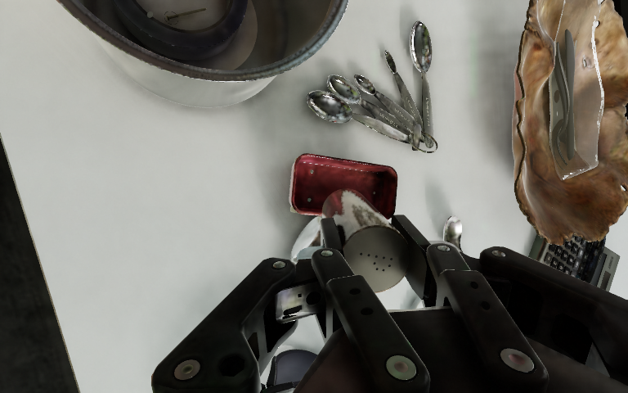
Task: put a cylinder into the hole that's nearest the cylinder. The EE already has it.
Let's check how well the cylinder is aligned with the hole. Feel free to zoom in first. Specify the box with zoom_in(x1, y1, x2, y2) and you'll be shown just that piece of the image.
zoom_in(150, 13, 530, 393)
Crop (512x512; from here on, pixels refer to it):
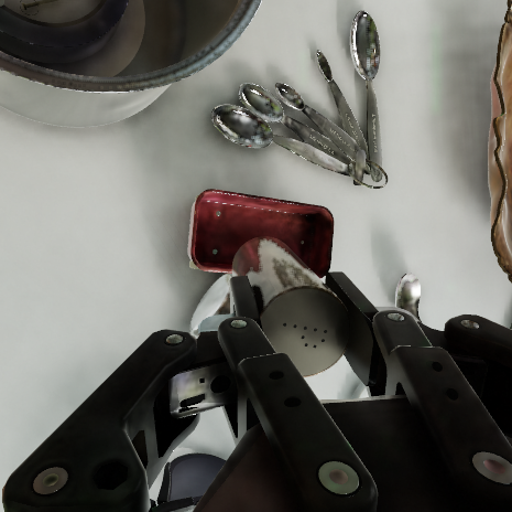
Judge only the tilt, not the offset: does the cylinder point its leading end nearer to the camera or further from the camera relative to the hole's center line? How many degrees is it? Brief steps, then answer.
Leading end at x=263, y=267
50 mm back along its center line: x=284, y=301
If it were straight, that would be at x=322, y=274
The difference has a component of 32.2 px nearer to the camera
At about 2.09 px/mm, that's 32.2 / 2.09 = 15.4 mm
Its tail end leans asin(15.4 / 50) = 18° that way, so its leading end points further from the camera
So: Further, 18°
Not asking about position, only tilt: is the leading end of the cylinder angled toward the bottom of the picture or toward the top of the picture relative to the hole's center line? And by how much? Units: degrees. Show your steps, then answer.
Leading end at x=263, y=267
50 mm back along its center line: x=284, y=301
If it were straight, that would be at x=322, y=274
The difference has a component of 27.9 px toward the bottom of the picture
At about 2.48 px/mm, that's 27.9 / 2.48 = 11.2 mm
Its tail end leans asin(11.2 / 50) = 13° that way, so its leading end points toward the top of the picture
So: Up, 13°
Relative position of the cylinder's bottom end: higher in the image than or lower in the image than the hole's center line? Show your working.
Leading end at x=263, y=267, hole at x=268, y=236
Gap along the axis ≈ 37.5 mm
Pushed straight in, it lands at x=233, y=263
Its miss has a component of 28.5 px toward the bottom of the picture
Scale that way ≈ 1.65 px/mm
Offset = 28.5 / 1.65 = 17.3 mm
So: Lower
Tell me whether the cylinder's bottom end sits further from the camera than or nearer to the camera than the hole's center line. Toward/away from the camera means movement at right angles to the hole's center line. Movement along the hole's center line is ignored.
Nearer
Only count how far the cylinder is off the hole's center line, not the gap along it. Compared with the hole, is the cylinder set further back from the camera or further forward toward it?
Further forward
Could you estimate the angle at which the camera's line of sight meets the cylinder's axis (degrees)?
18°
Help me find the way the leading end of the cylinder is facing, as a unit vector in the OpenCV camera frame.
[-0.07, -0.22, 0.97]
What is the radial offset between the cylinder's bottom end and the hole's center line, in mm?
29.0 mm
